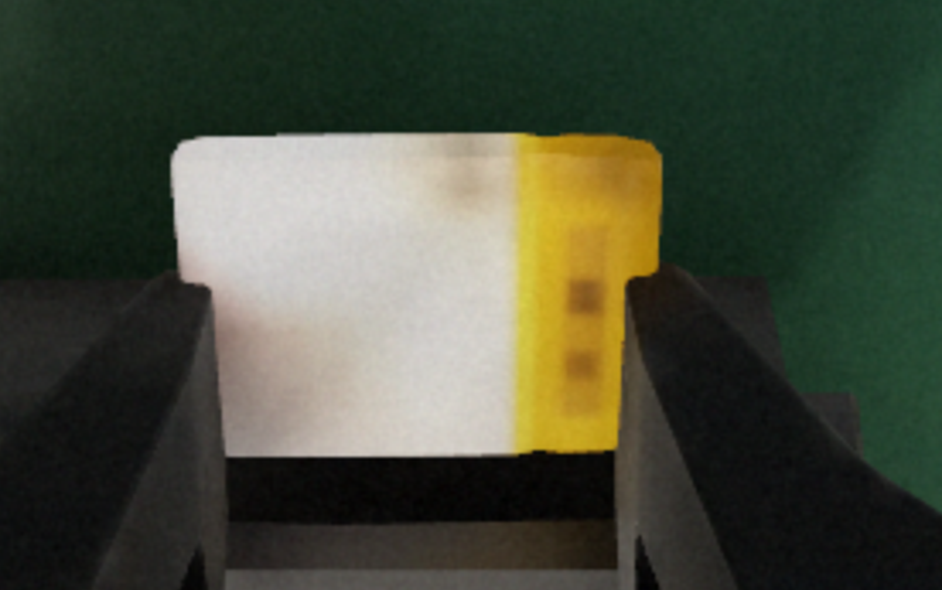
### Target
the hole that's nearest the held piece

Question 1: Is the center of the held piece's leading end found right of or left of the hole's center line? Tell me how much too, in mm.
0 mm
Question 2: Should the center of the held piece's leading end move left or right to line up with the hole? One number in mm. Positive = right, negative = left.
0
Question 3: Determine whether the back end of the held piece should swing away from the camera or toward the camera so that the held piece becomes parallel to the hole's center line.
toward
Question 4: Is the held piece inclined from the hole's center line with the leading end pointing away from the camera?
no
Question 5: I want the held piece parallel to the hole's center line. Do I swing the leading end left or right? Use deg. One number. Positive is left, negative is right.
1
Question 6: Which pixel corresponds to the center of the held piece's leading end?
(421, 445)
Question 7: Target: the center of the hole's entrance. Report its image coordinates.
(412, 479)
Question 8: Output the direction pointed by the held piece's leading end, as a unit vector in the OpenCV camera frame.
[0.01, 0.75, 0.67]
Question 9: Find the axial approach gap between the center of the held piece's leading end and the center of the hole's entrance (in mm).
3 mm
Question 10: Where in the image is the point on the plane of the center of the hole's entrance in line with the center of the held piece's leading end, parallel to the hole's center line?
(421, 475)
